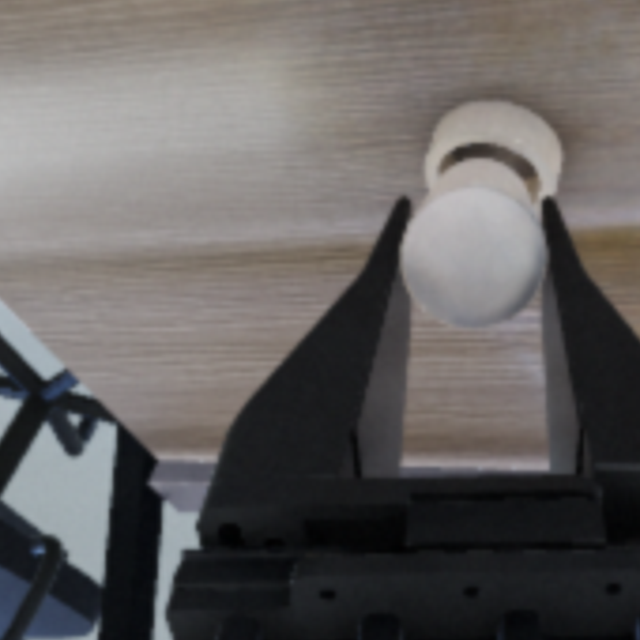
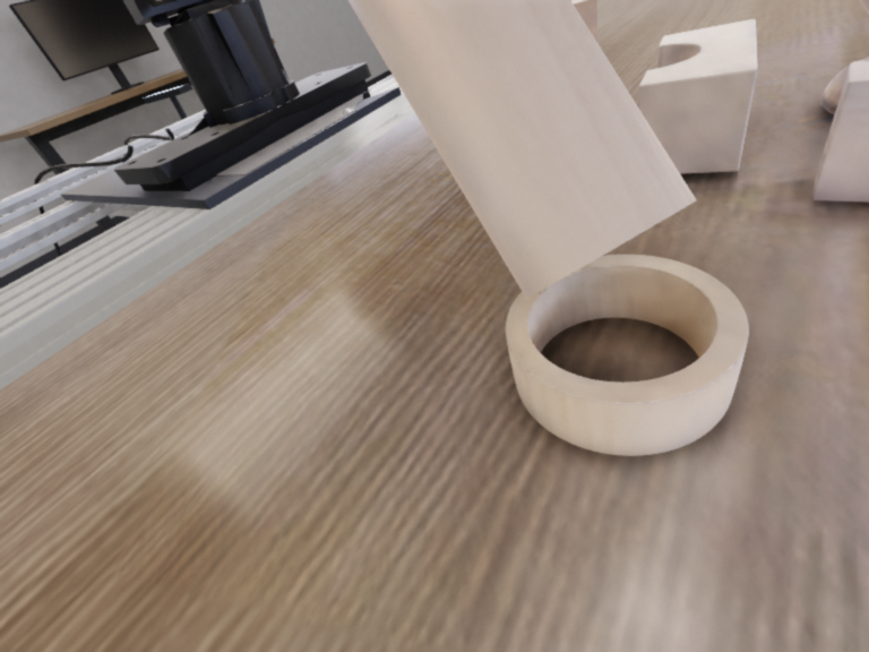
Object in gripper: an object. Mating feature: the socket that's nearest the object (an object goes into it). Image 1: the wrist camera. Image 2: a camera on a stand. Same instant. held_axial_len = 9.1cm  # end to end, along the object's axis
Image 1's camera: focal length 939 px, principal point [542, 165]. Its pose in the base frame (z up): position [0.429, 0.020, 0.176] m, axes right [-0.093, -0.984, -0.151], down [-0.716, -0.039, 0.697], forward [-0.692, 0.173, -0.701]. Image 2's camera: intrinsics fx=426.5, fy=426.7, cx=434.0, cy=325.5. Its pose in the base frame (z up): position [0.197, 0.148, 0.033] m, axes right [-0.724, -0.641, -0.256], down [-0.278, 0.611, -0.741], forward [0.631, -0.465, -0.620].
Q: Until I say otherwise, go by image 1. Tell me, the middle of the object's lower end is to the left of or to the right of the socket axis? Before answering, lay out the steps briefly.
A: Leading end at [479, 208], socket at [489, 181]
Gap along the axis ≈ 13.4 mm
Pushed straight in, it lands at [488, 177]
Its miss has a component of 2.1 px to the left
Scale that way ≈ 3.21 px/mm
Offset = 2.1 / 3.21 = 0.7 mm
Final answer: Left

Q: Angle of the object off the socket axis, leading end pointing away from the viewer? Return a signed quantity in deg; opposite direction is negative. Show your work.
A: If it were straight, the object would be seen about 49° from end-on
It's seen about 6° from end-on
Its rear end leans 49 - 6 = 43° toward the viewer, so its leading end points away from the viewer
Final answer: +43

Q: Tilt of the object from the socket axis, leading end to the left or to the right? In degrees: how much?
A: Left, 1 degree

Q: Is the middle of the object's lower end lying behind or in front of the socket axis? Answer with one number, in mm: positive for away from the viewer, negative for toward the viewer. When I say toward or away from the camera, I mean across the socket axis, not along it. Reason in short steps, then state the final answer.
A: Image 1: leading end at [479, 208], socket at [489, 181]
Image 2: leading end at [604, 254], socket at [615, 315]
Let g be the gap along the axis, d the offset away from image 1's camera, and s the offset to the right in image 1
s ≈ -0.7 mm
In image 1 it looks 8.6 mm out along the axis: 0.73 g + 0.68 d = 8.6
In image 2 it looks 10.6 mm out along the axis: 0.76 g - 0.44 d + 0.49 s = 10.6
Solving: g = 13.4 mm, d = -1.7 mm
Final answer: -1.7
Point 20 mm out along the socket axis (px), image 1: [476, 228]
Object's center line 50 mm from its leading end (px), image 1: [477, 230]
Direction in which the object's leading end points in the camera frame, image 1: [-0.06, -0.07, 1.00]
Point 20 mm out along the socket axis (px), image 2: [616, 220]
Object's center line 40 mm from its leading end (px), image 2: [486, 61]
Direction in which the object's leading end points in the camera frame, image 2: [0.50, 0.86, -0.05]
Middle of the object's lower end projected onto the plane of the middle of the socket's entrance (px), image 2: [605, 313]
